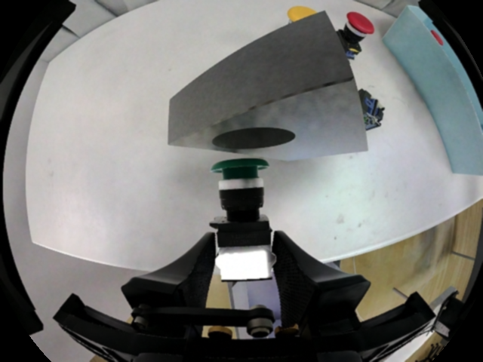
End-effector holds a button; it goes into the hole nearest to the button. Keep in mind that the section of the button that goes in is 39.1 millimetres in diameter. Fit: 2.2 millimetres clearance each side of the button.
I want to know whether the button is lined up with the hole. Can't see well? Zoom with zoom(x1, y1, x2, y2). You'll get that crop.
zoom(140, 110, 350, 320)
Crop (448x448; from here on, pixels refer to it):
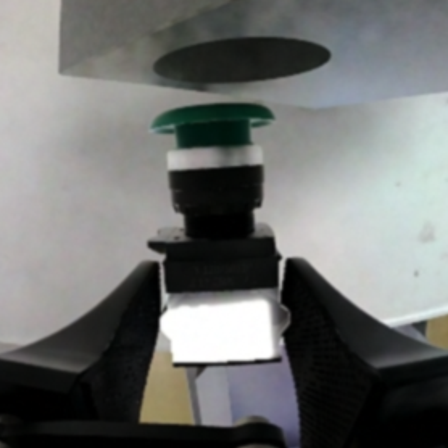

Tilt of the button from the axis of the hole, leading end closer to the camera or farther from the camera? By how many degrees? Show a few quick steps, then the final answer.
Leading end at (212, 108)
50 mm back along its center line: (221, 269)
If it were straight, that would be at (222, 269)
The difference has a component of 0.3 px closer to the camera
At about 0.88 px/mm, that's 0.3 / 0.88 = 0.3 mm
Its back end leans asin(0.3 / 50) = 0° that way
=> 0°

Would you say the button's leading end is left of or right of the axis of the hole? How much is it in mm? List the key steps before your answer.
Leading end at (212, 108), hole at (242, 64)
Gap along the axis ≈ 6.9 mm
Pushed straight in, it lands at (211, 86)
Its miss has a component of 32.0 px left
Scale that way ≈ 3.61 px/mm
Offset = 32.0 / 3.61 = 8.9 mm
=> Left, 8.9 mm

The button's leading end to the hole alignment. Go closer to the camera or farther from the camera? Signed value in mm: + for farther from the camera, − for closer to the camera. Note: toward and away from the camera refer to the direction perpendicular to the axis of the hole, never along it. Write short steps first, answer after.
Leading end at (212, 108), hole at (242, 64)
Gap along the axis ≈ 6.9 mm
Pushed straight in, it lands at (211, 86)
Its miss has a component of 19.5 px farther from the camera
Scale that way ≈ 0.77 px/mm
Offset = 19.5 / 0.77 = 25.3 mm
=> -25.3

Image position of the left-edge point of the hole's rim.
(154, 71)

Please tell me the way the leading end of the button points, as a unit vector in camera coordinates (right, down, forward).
[-0.06, -1.00, 0.03]

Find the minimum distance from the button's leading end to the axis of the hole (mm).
26.8 mm
